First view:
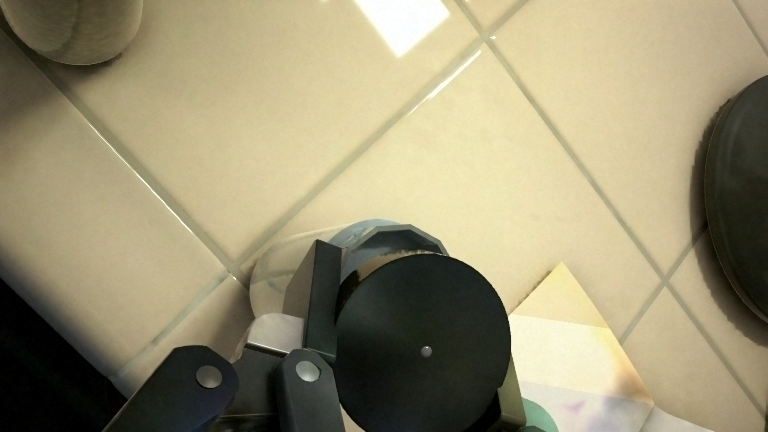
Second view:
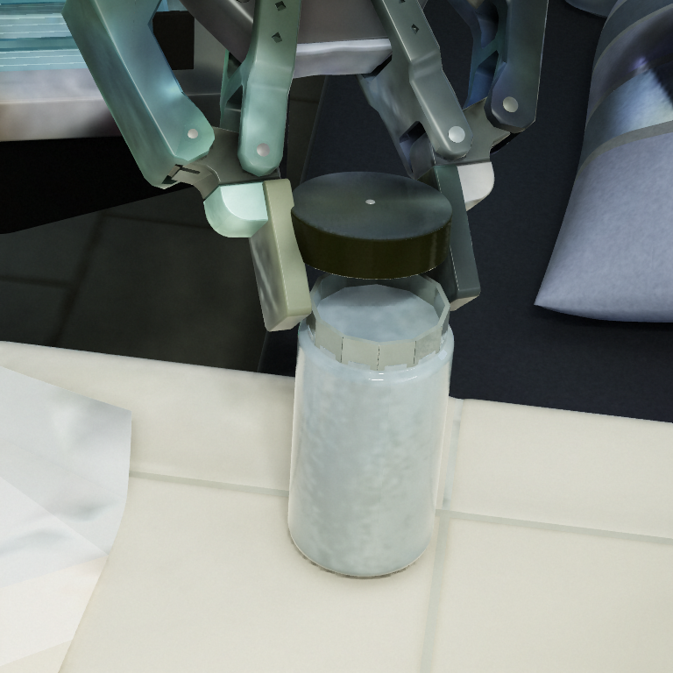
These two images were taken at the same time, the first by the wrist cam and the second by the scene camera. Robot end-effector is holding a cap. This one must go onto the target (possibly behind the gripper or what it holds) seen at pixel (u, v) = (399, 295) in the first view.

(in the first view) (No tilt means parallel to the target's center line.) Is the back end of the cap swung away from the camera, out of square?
No
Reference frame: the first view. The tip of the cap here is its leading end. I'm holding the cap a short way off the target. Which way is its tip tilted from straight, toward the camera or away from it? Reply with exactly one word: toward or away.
away
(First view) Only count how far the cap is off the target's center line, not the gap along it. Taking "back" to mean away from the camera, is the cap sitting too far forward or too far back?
too far forward
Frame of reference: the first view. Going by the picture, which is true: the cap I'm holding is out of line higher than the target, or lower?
lower
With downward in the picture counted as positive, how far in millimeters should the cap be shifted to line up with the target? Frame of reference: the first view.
-10.7 mm
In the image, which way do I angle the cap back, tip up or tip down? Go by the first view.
Tip down
